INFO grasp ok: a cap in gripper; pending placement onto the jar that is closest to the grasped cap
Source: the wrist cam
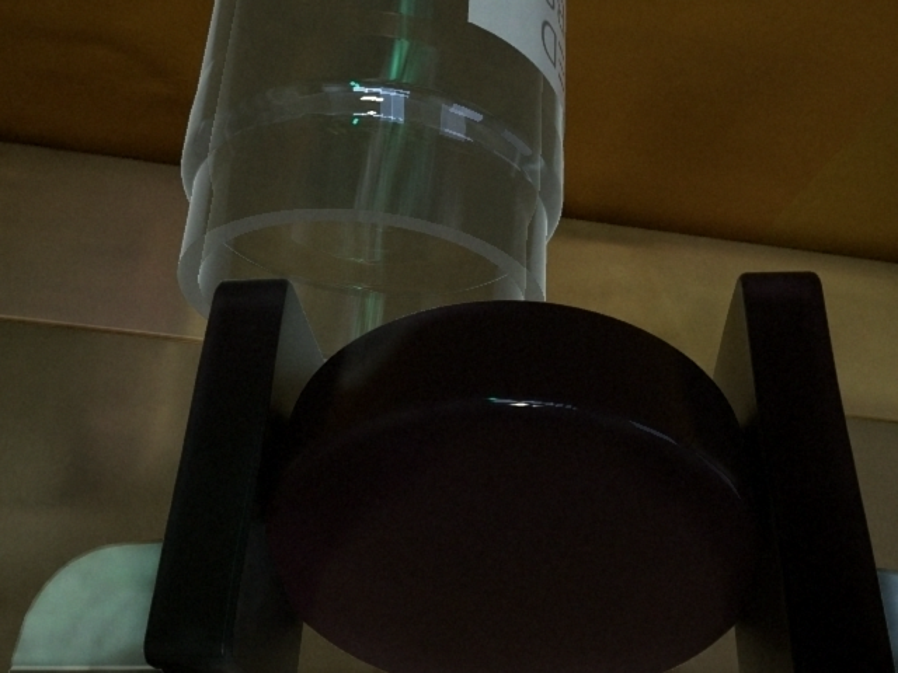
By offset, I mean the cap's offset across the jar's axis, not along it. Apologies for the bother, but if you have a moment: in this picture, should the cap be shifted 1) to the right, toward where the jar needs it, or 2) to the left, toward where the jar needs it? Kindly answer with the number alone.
2

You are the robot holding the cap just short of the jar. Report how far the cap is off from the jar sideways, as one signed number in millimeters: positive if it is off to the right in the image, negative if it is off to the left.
+16.2 mm

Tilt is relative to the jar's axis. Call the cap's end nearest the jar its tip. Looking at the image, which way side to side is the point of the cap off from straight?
Right

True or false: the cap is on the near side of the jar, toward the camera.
True

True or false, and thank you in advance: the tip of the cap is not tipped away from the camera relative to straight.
False
